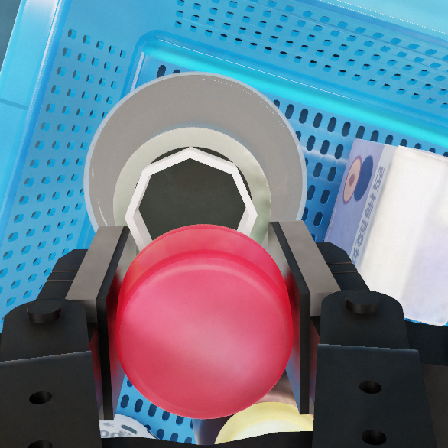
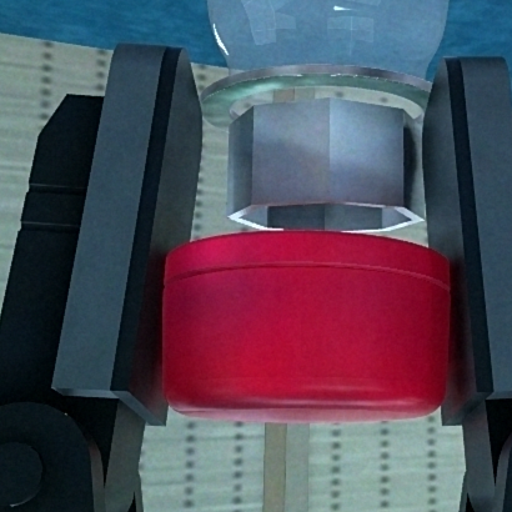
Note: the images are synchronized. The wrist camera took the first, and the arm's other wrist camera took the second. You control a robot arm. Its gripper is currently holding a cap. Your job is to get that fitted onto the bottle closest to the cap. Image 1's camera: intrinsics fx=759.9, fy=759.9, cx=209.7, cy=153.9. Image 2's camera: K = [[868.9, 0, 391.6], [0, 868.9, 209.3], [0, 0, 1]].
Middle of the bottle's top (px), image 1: (190, 216)
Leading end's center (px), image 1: (203, 305)
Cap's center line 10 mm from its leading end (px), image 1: (204, 326)
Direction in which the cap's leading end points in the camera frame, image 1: [-0.02, -0.17, 0.99]
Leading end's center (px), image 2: (309, 265)
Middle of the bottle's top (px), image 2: (326, 218)
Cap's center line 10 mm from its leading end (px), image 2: (307, 357)
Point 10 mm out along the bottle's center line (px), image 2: (326, 296)
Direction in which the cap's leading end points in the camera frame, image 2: [0.00, -0.96, 0.28]
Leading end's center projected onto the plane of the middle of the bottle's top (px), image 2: (310, 195)
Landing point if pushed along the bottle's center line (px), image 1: (203, 294)
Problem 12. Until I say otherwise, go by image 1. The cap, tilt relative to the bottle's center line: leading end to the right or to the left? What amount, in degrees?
1° left
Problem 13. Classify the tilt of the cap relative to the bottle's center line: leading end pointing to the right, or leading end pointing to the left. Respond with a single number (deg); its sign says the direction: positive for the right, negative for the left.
-1
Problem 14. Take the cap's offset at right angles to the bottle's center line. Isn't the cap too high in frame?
No
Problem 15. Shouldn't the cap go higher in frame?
Yes
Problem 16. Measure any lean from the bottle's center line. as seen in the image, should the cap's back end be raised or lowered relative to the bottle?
it should be raised.
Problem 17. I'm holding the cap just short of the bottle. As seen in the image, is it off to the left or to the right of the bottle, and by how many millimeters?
To the right, 2 mm
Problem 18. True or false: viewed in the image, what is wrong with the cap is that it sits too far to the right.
True
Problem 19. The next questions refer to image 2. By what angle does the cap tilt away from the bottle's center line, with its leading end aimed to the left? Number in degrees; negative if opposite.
-1
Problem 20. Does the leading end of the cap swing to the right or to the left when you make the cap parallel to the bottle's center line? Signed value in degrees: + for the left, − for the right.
1
